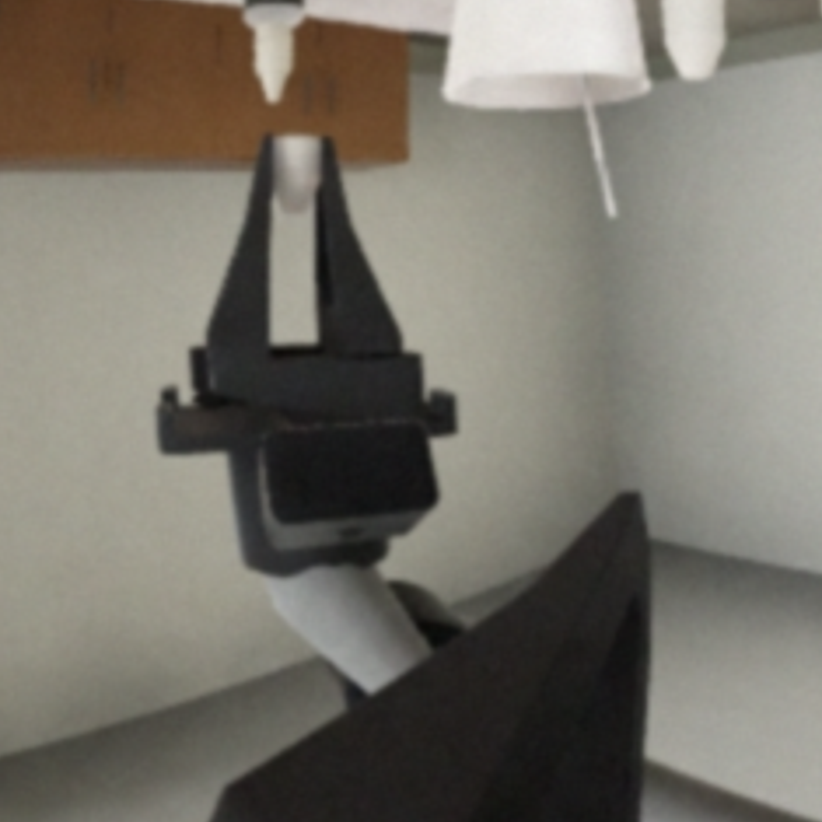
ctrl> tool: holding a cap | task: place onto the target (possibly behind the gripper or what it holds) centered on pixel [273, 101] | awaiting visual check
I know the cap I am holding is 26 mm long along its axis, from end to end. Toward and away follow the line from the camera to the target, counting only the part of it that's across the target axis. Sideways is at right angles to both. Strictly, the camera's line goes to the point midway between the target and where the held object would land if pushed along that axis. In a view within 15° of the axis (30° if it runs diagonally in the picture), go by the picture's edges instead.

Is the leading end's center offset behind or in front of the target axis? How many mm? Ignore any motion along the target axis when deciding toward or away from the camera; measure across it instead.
Unclear from this view: somewhere between 6 mm in front and 23 mm behind. A closer look or another angle would help.
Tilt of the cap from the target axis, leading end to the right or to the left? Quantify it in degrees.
Right, 1.0°
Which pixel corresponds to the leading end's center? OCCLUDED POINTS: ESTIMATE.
x=294, y=139
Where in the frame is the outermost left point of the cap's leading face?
x=268, y=139
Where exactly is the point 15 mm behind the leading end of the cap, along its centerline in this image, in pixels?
x=294, y=182
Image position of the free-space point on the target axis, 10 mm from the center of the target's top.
x=273, y=130
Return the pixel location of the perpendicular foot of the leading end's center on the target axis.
x=273, y=136
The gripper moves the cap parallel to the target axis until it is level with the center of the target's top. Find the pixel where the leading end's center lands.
x=294, y=105
